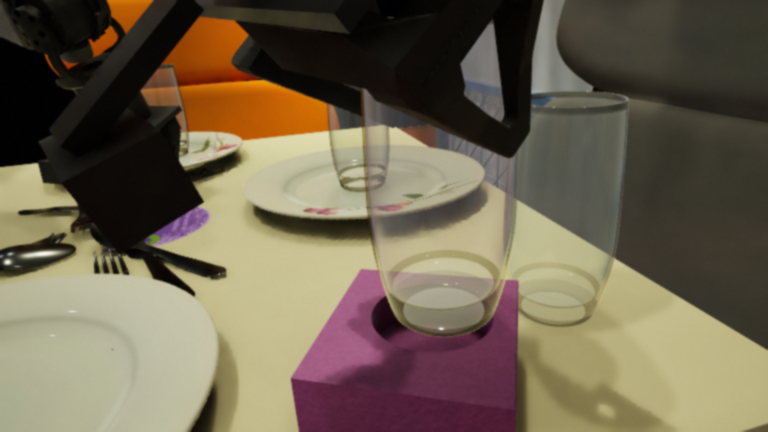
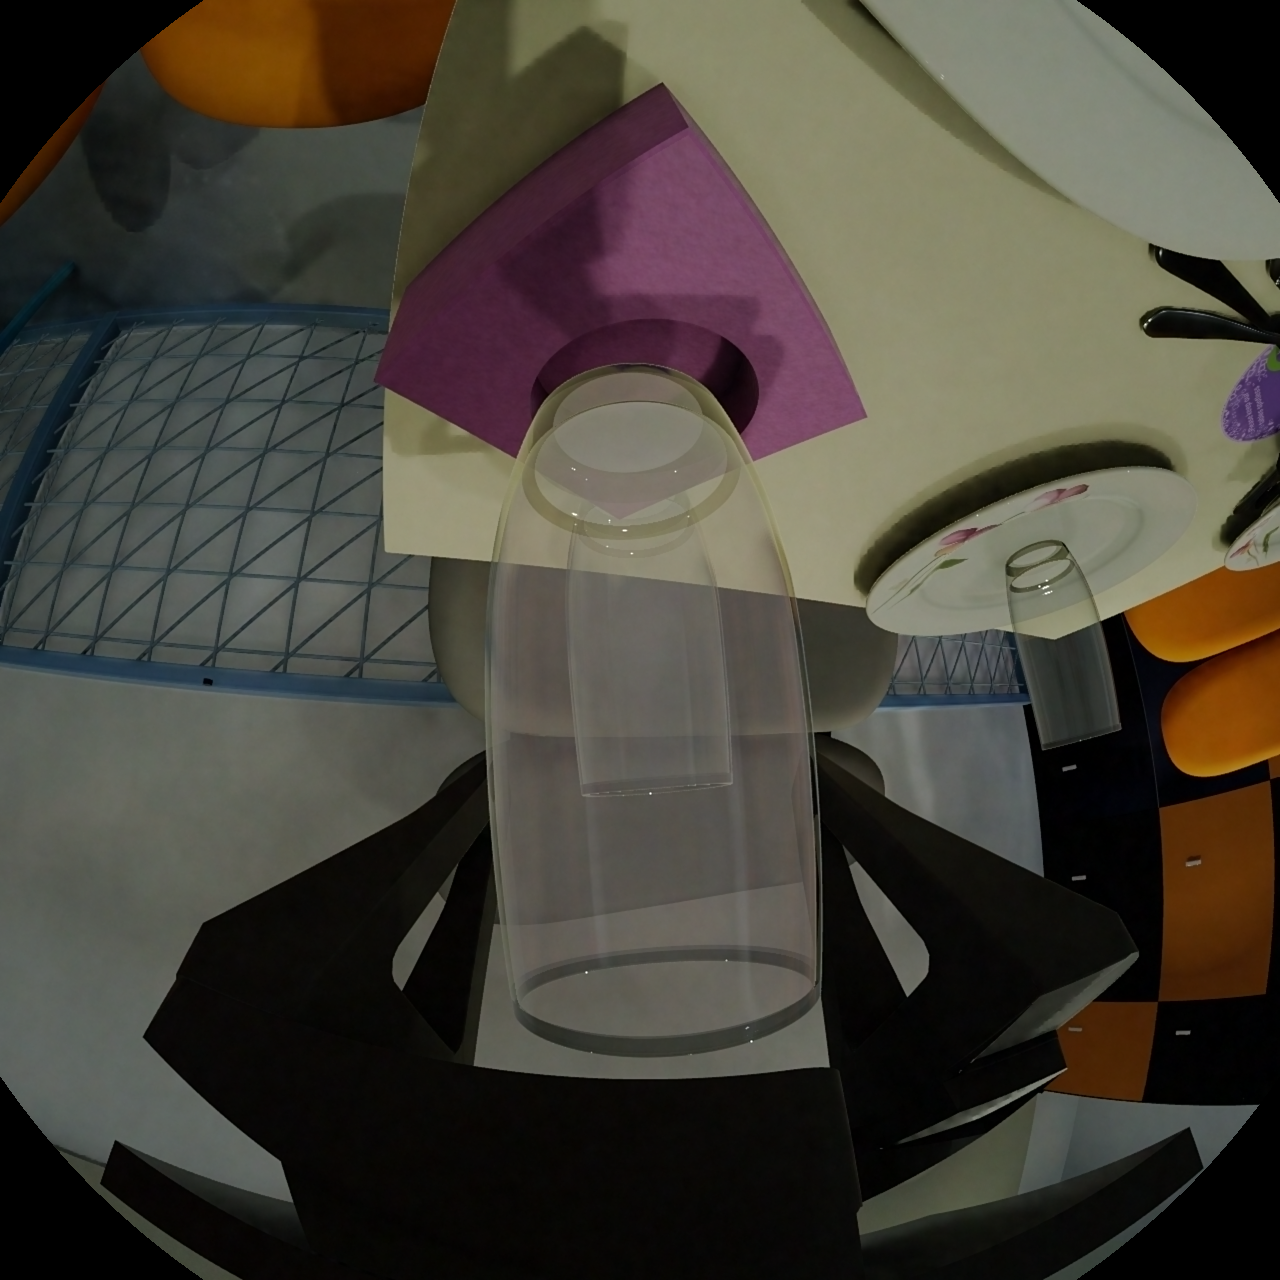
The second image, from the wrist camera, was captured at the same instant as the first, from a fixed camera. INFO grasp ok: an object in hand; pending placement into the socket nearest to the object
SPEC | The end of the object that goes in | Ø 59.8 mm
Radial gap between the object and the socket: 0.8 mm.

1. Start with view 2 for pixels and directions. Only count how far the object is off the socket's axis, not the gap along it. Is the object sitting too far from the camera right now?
Yes

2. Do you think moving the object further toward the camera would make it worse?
No

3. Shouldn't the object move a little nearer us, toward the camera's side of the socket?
Yes

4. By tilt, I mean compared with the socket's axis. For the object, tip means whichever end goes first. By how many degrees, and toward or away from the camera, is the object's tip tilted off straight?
2 degrees, away from the camera.

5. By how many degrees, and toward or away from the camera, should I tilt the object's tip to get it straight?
2 degrees, toward the camera.

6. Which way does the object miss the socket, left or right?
left

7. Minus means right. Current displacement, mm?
5 mm
